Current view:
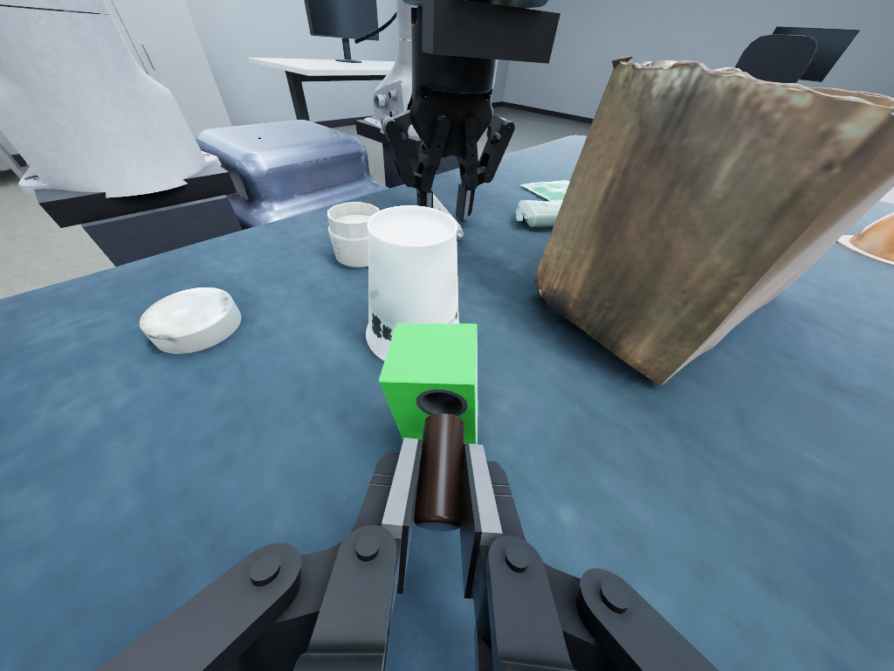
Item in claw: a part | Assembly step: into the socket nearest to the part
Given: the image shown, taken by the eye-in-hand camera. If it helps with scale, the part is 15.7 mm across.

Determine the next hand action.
Tilt the part's rear end 2° to the left, pivoting on its leading end. Shift the part 1.8 mm to the left and 1.8 mm toward the viewer. Then guide it straight in.
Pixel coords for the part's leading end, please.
(444, 423)
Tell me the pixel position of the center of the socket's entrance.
(441, 404)
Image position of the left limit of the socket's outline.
(420, 401)
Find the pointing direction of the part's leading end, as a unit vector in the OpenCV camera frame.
[0.06, -0.72, 0.69]
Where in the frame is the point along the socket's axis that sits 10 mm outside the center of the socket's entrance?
(438, 427)
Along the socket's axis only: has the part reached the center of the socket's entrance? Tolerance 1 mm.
no
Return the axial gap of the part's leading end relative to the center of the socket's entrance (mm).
6.9 mm
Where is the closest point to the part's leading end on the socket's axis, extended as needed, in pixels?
(439, 420)
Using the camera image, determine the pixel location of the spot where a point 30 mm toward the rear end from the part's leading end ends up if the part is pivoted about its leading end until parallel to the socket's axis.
(434, 510)
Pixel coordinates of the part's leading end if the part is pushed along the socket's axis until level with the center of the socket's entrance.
(445, 407)
